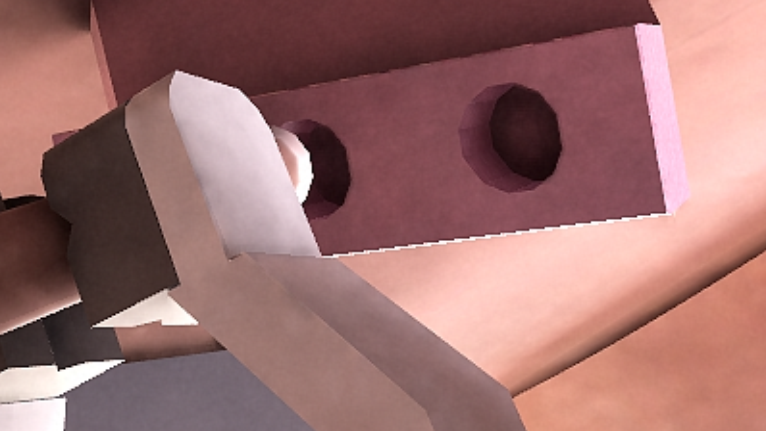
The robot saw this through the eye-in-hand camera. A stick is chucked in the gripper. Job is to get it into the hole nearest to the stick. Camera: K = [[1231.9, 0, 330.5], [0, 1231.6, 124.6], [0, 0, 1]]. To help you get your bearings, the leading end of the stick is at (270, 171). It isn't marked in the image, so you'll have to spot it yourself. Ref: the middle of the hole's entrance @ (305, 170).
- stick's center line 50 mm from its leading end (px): (63, 214)
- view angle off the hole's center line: 25°
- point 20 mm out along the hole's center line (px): (240, 185)
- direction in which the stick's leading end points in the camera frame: [0.34, -0.04, 0.94]
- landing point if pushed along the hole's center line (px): (306, 164)
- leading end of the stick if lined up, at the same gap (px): (270, 178)
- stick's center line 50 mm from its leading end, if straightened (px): (38, 223)
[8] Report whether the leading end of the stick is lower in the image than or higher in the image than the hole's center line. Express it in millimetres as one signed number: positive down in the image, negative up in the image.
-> -0.9
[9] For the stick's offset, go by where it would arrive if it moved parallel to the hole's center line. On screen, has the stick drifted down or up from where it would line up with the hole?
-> Up
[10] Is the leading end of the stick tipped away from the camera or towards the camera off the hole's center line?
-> away
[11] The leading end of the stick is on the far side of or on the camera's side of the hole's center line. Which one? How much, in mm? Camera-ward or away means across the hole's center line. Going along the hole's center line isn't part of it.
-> camera's side, 0.3 mm
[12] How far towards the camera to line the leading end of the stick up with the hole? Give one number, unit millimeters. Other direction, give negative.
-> -0.3
